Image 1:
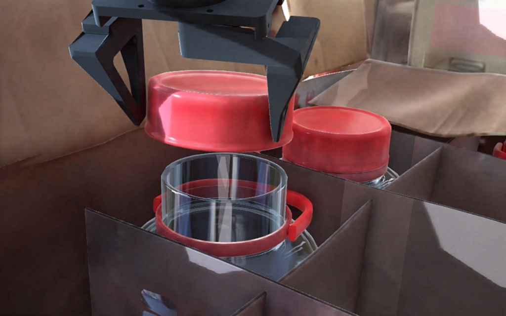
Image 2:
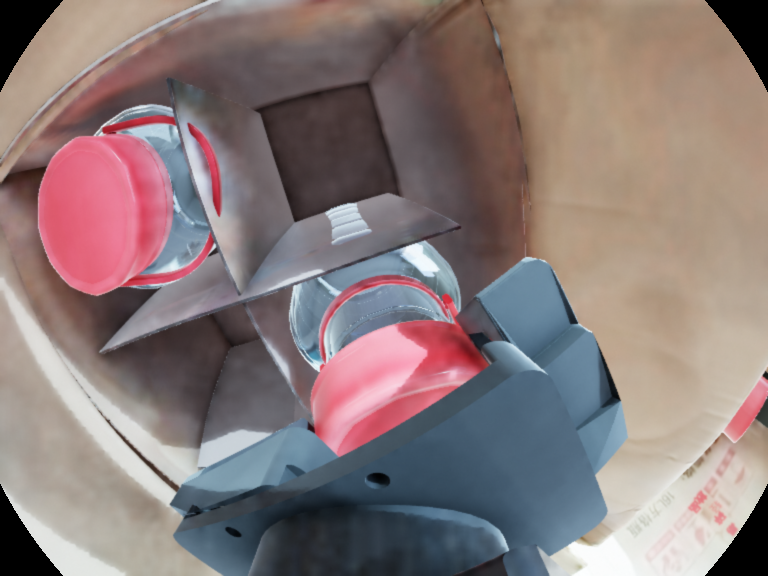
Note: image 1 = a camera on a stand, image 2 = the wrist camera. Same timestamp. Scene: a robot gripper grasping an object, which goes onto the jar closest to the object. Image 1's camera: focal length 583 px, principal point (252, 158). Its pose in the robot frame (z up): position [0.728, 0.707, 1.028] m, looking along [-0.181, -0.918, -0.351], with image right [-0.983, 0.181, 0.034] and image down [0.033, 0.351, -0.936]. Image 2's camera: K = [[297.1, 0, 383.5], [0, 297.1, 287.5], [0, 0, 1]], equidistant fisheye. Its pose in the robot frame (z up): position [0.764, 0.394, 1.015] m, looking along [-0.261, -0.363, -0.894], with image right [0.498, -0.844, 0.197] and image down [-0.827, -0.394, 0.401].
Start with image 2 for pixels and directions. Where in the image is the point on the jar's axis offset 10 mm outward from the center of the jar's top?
(400, 376)
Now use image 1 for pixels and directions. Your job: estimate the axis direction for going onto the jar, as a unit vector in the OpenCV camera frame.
[-0.03, 0.94, 0.35]
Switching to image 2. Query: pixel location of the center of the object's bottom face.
(404, 396)
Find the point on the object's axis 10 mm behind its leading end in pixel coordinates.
(409, 409)
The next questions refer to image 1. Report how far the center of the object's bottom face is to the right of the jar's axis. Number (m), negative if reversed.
-0.005
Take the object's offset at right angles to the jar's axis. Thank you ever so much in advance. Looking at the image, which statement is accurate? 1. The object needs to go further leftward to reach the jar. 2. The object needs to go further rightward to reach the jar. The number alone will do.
2
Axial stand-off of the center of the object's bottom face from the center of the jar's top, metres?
0.039 m
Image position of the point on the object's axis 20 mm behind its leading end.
(220, 104)
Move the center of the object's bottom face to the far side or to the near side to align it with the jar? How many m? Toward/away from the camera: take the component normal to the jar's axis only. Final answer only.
0.009 m to the far side
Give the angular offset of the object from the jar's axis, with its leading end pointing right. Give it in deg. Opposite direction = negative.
-2
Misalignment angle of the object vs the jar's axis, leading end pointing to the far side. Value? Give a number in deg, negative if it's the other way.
-3
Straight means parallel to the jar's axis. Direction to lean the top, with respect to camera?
Toward the camera.
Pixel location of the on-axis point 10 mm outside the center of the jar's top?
(225, 162)
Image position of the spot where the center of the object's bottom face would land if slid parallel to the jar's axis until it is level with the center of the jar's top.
(218, 178)
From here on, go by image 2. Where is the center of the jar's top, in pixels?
(396, 367)
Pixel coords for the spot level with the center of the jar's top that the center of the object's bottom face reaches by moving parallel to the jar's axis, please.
(390, 358)
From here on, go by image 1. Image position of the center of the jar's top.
(224, 174)
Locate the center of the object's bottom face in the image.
(219, 130)
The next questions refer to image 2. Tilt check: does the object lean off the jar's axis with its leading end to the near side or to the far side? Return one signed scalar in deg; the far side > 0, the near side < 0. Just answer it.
-4
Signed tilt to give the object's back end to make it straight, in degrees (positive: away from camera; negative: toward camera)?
-4°
